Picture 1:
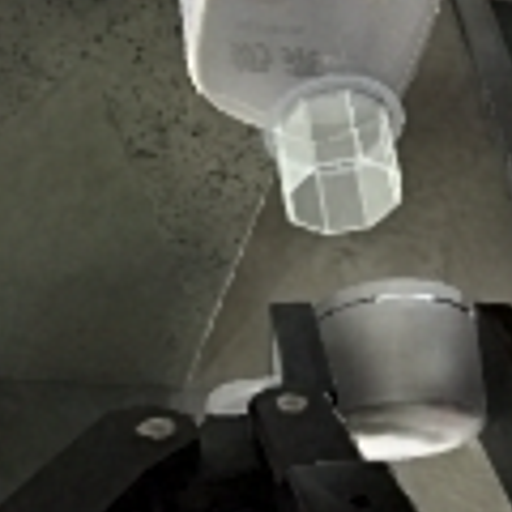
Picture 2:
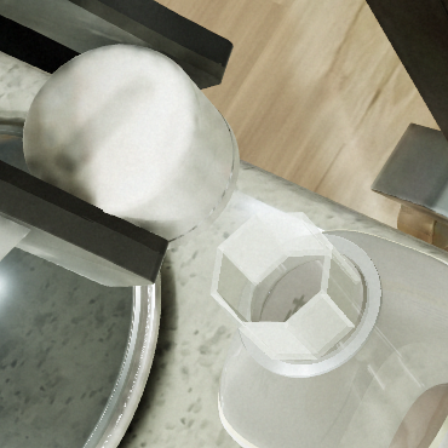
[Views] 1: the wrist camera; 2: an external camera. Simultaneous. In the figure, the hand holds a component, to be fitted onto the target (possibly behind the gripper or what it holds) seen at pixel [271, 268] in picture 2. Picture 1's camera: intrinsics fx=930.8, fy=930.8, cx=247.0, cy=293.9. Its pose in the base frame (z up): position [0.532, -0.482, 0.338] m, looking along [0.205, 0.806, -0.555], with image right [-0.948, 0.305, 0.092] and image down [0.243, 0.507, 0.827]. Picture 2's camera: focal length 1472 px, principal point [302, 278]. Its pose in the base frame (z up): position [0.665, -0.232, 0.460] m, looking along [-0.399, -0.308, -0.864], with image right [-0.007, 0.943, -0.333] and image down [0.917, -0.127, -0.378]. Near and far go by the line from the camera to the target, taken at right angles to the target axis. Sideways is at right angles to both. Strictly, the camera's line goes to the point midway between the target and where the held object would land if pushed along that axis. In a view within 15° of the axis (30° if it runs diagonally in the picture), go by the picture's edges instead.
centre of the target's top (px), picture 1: [343, 197]
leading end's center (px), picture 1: [388, 316]
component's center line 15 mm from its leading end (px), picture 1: [395, 394]
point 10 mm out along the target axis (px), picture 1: [351, 235]
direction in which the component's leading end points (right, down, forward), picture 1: [-0.01, -0.90, 0.44]
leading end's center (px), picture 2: [155, 172]
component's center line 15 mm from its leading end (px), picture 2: [126, 141]
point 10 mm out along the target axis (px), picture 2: [252, 248]
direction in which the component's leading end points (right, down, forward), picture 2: [0.23, 0.28, 0.93]
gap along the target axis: 36.4 mm
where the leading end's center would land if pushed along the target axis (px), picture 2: [231, 252]
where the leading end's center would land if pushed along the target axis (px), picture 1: [357, 167]

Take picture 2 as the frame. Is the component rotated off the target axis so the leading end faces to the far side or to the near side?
far side

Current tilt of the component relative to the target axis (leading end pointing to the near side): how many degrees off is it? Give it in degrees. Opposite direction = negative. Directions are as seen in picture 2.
-9

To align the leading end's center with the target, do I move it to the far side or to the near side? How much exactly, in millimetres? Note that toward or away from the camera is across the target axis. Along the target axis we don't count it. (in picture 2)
9.1 mm to the near side

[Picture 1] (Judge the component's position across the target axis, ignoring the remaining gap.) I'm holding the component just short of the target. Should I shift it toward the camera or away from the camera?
I should shift it away from the camera.

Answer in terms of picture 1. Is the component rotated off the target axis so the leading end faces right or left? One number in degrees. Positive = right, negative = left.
6
